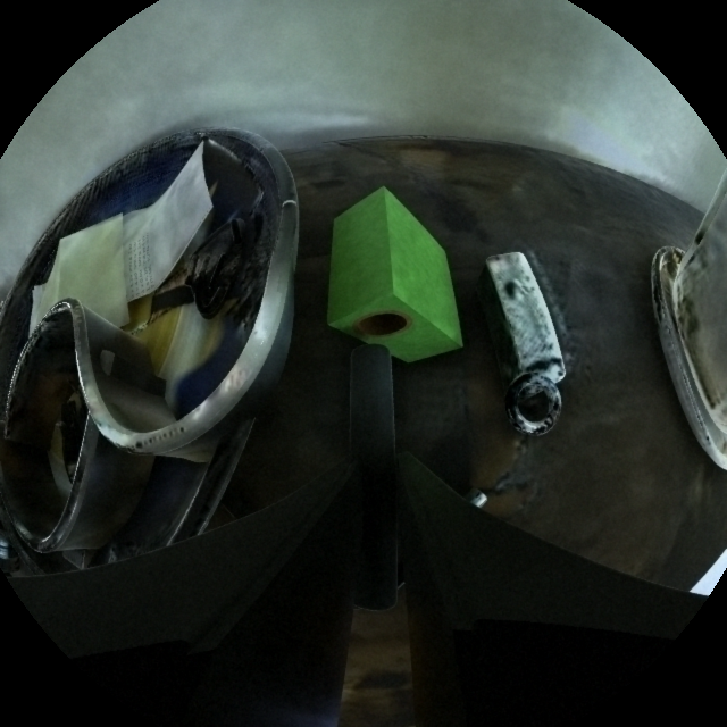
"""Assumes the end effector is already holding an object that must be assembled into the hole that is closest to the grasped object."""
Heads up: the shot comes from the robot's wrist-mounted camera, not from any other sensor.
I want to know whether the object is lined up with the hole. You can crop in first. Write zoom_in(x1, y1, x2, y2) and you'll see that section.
zoom_in(250, 230, 520, 500)
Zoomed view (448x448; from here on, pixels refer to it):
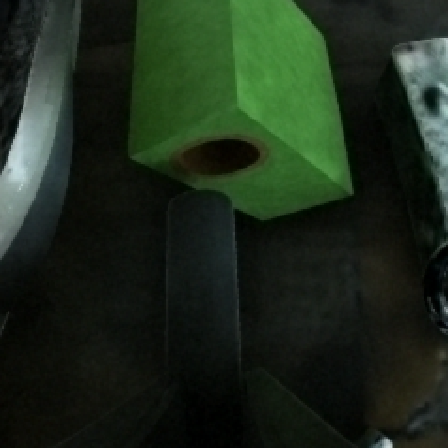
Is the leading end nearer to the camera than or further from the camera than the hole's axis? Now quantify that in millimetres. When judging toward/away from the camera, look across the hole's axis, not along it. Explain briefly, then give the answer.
Leading end at [200, 197], hole at [219, 158]
Gap along the axis ≈ 5.8 mm
Pushed straight in, it lands at [199, 167]
Its miss has a component of 8.1 px further from the camera
Scale that way ≈ 2.69 px/mm
Offset = 8.1 / 2.69 = 3.0 mm
Answer: further, 3.0 mm
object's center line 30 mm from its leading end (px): [203, 378]
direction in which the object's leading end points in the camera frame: [-0.01, -0.94, 0.35]
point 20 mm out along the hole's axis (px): [223, 274]
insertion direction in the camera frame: [-0.01, -0.94, 0.35]
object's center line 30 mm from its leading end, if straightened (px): [203, 378]
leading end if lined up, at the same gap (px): [220, 189]
